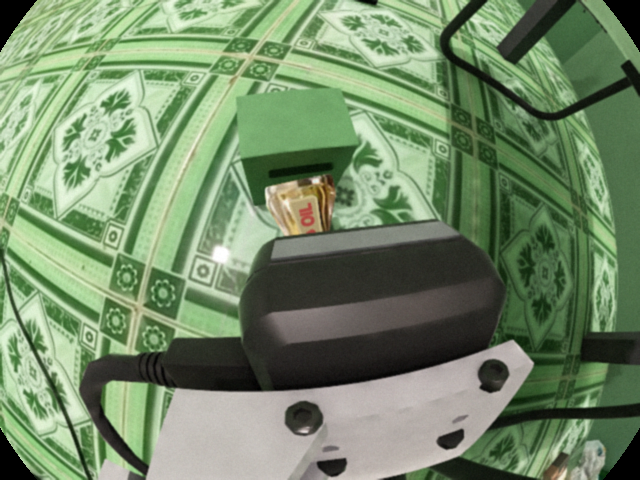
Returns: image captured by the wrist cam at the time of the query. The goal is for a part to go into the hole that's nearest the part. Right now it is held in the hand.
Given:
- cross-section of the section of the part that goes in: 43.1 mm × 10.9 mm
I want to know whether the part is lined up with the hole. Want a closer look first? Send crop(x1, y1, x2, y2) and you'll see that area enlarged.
crop(230, 120, 380, 270)
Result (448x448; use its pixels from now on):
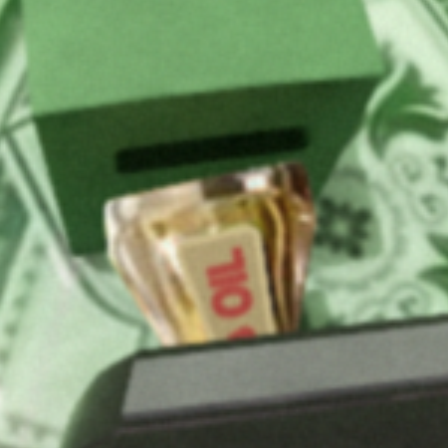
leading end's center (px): [204, 184]
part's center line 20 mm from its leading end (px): [222, 275]
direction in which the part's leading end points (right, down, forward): [-0.21, -0.97, 0.09]
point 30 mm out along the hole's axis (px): [242, 276]
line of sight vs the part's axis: 71°
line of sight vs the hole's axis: 64°
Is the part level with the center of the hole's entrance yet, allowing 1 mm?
no
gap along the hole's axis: 10 mm
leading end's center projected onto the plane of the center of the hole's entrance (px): [195, 141]
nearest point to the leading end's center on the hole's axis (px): [224, 191]
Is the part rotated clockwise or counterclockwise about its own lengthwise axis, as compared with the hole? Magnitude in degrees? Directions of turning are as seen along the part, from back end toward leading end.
10° counterclockwise
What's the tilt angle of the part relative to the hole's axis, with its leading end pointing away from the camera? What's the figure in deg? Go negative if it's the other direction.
-4
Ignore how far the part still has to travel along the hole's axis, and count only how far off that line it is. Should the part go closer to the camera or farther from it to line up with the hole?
Farther
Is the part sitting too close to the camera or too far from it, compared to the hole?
Too close
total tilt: 4°
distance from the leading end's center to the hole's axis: 7 mm
